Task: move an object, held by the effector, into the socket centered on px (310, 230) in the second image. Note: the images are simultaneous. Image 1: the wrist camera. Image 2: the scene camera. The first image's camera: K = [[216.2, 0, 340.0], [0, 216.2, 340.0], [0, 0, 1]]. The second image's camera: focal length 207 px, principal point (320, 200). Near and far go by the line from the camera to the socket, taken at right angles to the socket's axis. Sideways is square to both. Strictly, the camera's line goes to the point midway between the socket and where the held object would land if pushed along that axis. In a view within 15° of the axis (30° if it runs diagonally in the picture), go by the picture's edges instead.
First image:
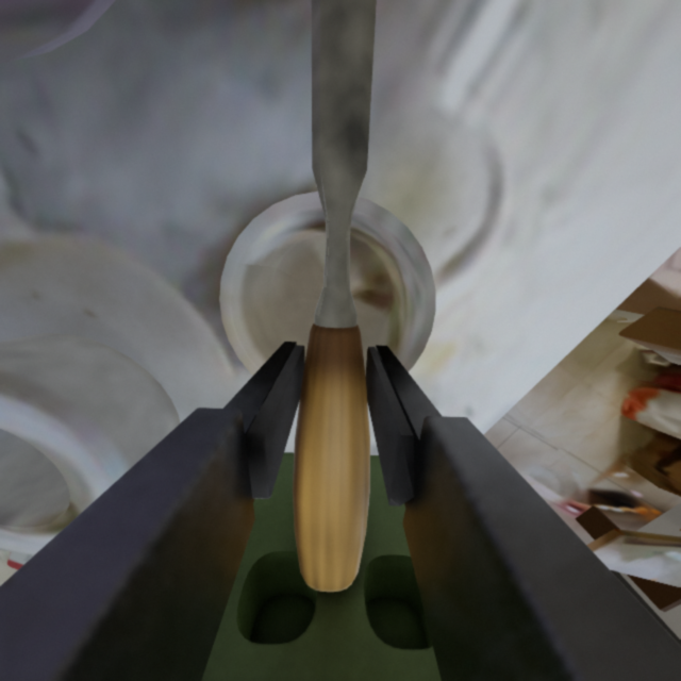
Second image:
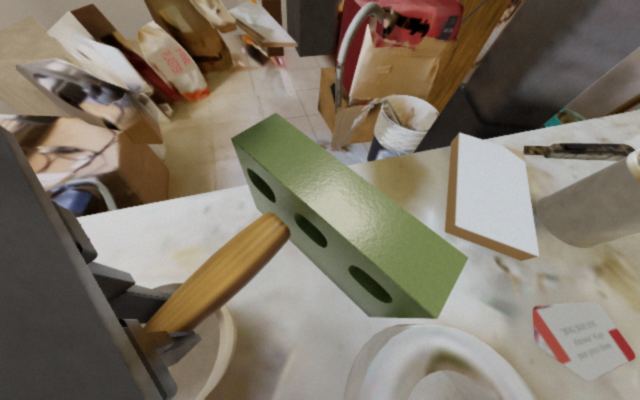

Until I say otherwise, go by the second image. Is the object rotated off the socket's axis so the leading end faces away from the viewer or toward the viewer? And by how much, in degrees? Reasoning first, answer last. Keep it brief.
If it were straight, the object would be seen about 77° from end-on
It's seen about 81° from end-on
Its back end leans 81 - 77 = 4° away from the viewer, so its leading end points toward the viewer
So: 4 degrees toward
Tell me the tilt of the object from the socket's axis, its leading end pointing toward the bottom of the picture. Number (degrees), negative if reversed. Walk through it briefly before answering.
Leading end at (281, 222)
50 mm back along its center line: (223, 275)
If it were straight, that would be at (221, 275)
The difference has a component of 1.6 px toward the bottom of the picture
At about 1.58 px/mm, that's 1.6 / 1.58 = 1.0 mm
Its back end leans asin(1.0 / 50) = 1° that way, so its leading end points toward the top of the picture
So: -1
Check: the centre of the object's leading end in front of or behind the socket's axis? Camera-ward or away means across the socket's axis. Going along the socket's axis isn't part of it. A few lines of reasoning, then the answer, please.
The second image: leading end at (281, 222), socket at (310, 230)
The first image: leading end at (329, 563), socket at (279, 591)
Let g be the gap along the axis, d the offset away from the second image's camera, and s the offset downward in the second image
s ≈ -18.1 mm
In the second image it looks 10.8 mm out along the axis: 0.96 g + 0.29 d + 0.02 s = 10.8
In the first image it looks 20.9 mm across the axis (right is positive): 0.64 d - 0.77 s = 20.9
Solving: g = 8.3 mm, d = 10.9 mm
So: Behind
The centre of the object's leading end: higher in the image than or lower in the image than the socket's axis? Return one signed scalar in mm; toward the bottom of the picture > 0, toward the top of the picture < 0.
-18.1
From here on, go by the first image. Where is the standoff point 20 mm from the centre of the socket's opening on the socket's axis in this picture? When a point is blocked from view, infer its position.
(276, 561)
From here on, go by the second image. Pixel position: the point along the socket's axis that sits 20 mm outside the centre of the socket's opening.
(288, 251)
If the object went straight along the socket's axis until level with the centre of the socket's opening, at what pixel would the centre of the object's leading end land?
(289, 215)
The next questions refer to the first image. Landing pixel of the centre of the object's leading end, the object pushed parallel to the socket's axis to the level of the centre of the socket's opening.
(329, 574)
